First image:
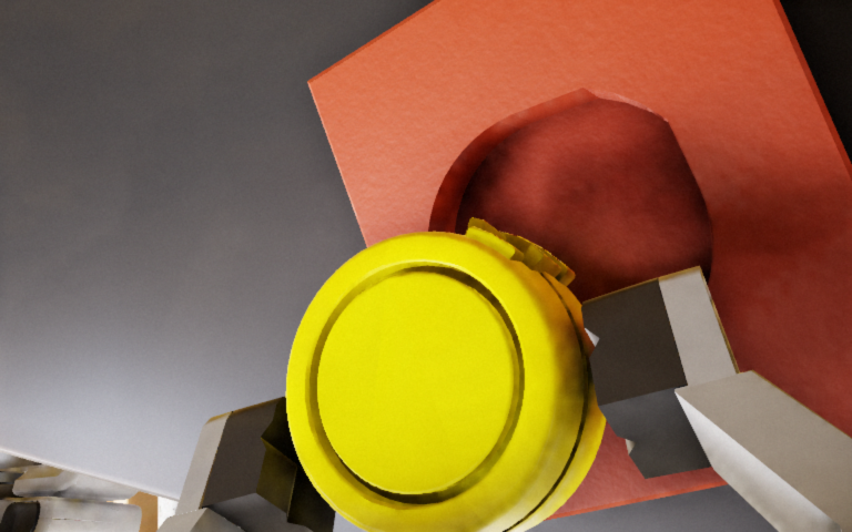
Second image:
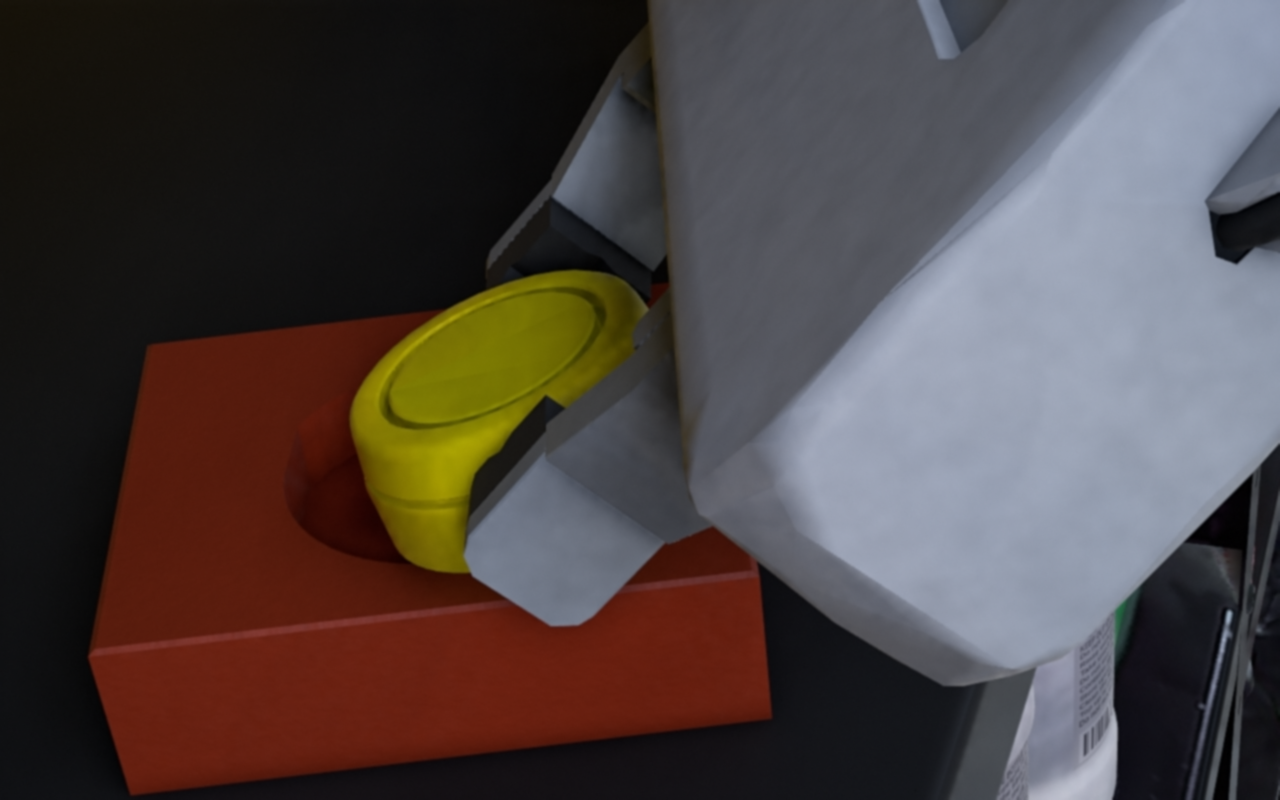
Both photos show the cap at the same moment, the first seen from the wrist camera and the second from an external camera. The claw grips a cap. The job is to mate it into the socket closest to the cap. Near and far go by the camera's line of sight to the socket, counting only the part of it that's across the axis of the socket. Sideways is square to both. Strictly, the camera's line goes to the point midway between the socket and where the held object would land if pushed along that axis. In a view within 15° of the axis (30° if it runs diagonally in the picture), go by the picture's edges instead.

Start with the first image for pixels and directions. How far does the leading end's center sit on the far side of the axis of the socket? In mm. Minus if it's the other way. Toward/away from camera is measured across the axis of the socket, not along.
19

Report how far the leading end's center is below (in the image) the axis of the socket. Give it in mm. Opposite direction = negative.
14

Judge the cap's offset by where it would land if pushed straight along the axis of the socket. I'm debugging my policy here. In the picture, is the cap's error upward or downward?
Downward

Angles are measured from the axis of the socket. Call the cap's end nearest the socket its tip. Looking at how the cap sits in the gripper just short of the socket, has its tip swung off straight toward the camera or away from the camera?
Its tip has swung 7° away from the camera.

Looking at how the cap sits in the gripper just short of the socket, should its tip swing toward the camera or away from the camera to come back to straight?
Its tip should swing 7° toward the camera.
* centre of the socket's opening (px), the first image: (559, 242)
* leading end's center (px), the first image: (466, 381)
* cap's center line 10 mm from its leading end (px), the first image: (438, 376)
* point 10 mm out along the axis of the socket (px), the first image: (539, 245)
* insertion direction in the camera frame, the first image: [0.45, -0.08, 0.89]
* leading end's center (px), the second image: (541, 467)
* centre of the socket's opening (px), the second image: (438, 458)
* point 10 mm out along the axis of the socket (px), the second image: (427, 399)
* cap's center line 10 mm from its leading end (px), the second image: (510, 405)
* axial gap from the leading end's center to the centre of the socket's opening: 10 mm
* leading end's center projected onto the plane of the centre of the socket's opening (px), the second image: (550, 526)
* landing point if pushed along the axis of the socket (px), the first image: (490, 367)

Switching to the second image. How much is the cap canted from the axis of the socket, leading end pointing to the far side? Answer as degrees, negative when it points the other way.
-8
